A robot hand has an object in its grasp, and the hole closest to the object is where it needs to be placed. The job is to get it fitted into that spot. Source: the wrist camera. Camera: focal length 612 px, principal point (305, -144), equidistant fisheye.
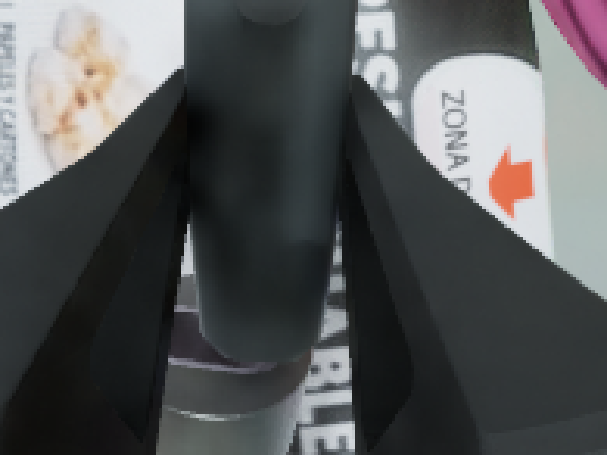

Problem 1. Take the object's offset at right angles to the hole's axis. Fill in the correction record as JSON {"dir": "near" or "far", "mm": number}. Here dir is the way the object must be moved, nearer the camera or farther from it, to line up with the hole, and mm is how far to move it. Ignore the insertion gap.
{"dir": "far", "mm": 5.8}
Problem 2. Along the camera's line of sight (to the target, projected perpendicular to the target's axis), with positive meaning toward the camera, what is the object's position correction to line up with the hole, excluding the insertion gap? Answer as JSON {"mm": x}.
{"mm": -5.8}
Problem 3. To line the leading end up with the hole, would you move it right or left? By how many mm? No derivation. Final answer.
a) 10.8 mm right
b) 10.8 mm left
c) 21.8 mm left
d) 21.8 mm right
b
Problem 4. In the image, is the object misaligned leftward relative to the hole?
No
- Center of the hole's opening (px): (212, 339)
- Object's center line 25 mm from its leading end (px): (263, 270)
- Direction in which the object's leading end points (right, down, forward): [-0.05, 0.99, 0.09]
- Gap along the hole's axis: 7.0 mm
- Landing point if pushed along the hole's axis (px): (257, 363)
